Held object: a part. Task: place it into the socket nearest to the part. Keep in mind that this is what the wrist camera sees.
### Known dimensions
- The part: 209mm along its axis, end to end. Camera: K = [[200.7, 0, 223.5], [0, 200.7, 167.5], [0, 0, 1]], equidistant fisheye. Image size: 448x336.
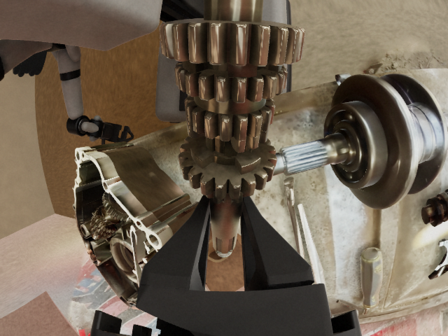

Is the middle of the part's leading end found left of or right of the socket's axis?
Right

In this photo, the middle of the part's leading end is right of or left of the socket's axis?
Right

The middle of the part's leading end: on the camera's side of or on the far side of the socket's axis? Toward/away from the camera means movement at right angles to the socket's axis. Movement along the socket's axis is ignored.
Camera's side

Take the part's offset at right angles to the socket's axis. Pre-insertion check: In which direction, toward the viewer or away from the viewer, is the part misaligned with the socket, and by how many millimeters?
Toward the viewer, 4.0 mm

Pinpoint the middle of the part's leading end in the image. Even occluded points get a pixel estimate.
[223, 249]

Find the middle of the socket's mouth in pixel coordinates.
[217, 249]

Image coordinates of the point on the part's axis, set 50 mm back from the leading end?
[224, 226]

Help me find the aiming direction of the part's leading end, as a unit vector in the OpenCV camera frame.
[-0.02, 0.71, 0.70]

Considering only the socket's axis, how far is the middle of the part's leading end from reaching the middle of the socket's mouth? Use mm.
Can't tell exactly at this size: roughly 1 to 24 mm. A closer look would settle it.

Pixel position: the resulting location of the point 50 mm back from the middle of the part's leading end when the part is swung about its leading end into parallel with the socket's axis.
[224, 226]

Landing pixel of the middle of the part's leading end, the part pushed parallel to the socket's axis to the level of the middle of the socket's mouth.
[223, 253]
